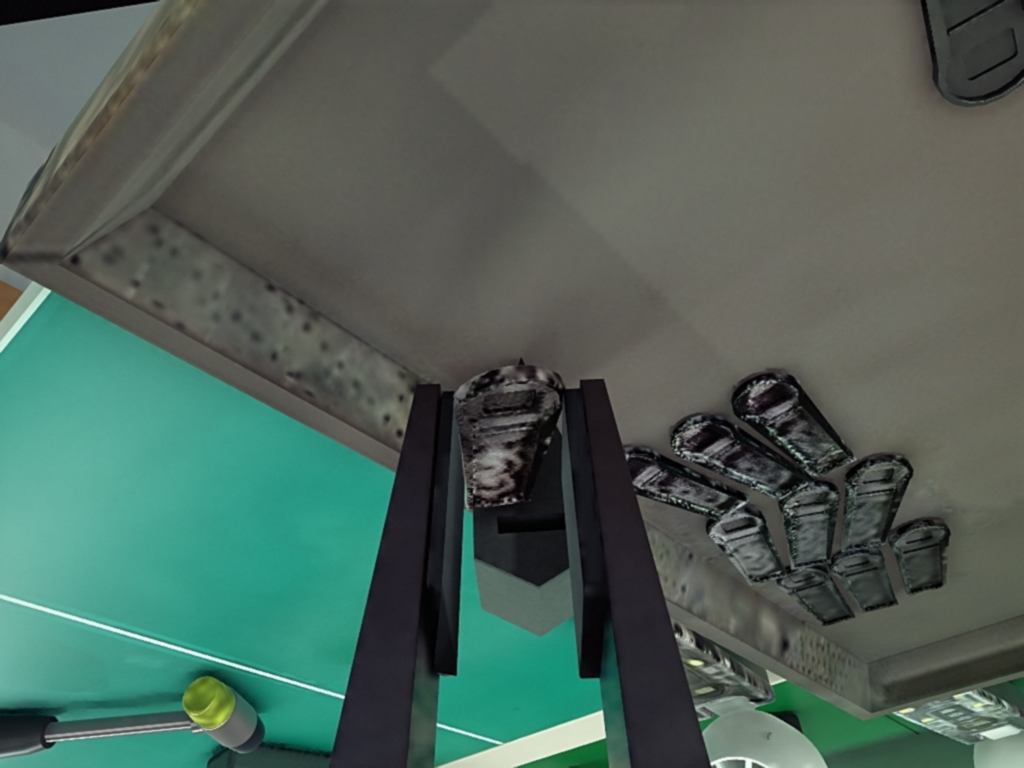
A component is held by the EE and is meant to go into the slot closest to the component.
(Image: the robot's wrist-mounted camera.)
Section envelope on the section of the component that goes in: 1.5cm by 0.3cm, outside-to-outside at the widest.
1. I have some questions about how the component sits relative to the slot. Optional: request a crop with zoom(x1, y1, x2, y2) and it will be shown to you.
zoom(340, 330, 620, 610)
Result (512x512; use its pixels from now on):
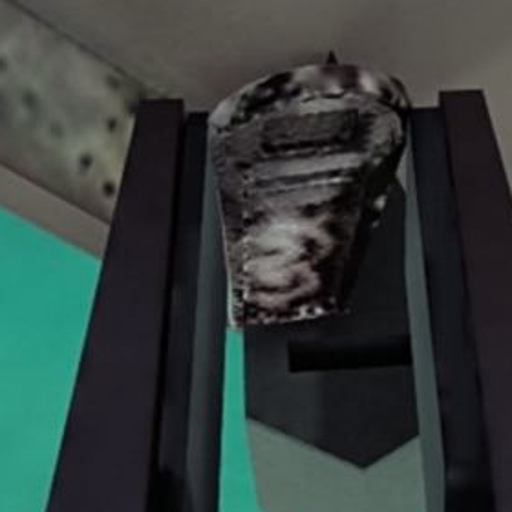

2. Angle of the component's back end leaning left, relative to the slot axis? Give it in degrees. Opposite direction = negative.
-5

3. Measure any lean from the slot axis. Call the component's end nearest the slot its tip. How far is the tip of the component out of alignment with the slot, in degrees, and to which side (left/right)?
5 degrees, left

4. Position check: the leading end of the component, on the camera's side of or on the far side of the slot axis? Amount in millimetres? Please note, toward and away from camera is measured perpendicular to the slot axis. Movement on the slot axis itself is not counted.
5.3 mm to the far side

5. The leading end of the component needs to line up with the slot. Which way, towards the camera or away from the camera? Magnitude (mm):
5.3 mm towards

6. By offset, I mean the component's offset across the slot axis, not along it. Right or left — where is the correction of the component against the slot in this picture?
Right

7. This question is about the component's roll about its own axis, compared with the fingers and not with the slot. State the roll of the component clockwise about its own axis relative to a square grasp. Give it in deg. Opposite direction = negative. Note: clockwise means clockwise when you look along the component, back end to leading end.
-9

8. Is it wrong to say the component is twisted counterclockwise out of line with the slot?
No

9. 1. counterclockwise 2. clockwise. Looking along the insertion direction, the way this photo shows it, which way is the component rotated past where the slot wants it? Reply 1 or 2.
1

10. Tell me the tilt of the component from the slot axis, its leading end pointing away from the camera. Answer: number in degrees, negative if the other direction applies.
12
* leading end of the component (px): [288, 310]
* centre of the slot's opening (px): [355, 352]
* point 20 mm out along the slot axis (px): [351, 256]
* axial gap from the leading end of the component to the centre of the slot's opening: 2.1 mm
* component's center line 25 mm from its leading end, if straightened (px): [275, 183]
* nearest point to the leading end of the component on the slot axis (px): [354, 343]
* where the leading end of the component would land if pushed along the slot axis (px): [289, 320]
